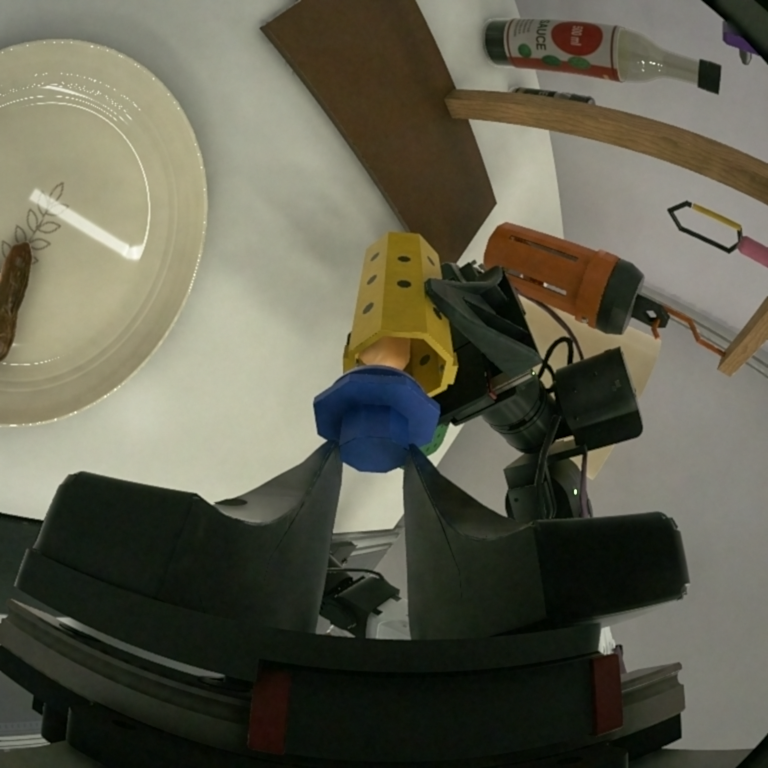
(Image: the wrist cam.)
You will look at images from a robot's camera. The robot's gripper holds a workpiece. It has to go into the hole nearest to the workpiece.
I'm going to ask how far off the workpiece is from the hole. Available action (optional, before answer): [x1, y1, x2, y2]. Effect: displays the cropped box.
[280, 250, 540, 510]
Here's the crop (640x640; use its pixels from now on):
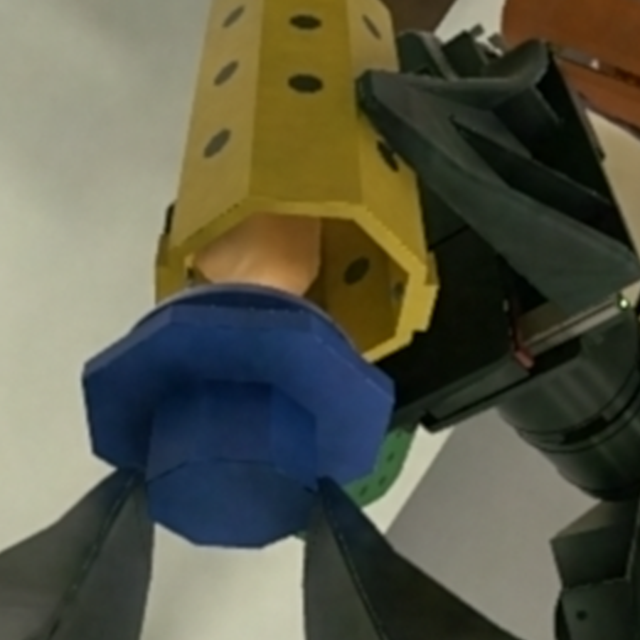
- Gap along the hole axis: 20 mm
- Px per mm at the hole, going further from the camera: 3.9
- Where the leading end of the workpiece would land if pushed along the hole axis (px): (245, 274)

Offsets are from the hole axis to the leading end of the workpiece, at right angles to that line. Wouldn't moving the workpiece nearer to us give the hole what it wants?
No
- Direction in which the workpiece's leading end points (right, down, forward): [0.04, -0.73, 0.68]

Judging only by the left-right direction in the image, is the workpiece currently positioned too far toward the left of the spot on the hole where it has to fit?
Yes
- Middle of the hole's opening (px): (293, 298)

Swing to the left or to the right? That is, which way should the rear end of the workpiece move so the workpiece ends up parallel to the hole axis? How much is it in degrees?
0 deg
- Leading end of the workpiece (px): (239, 357)
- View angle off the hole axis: 45 deg
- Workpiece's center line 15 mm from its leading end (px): (234, 430)
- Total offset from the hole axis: 10 mm
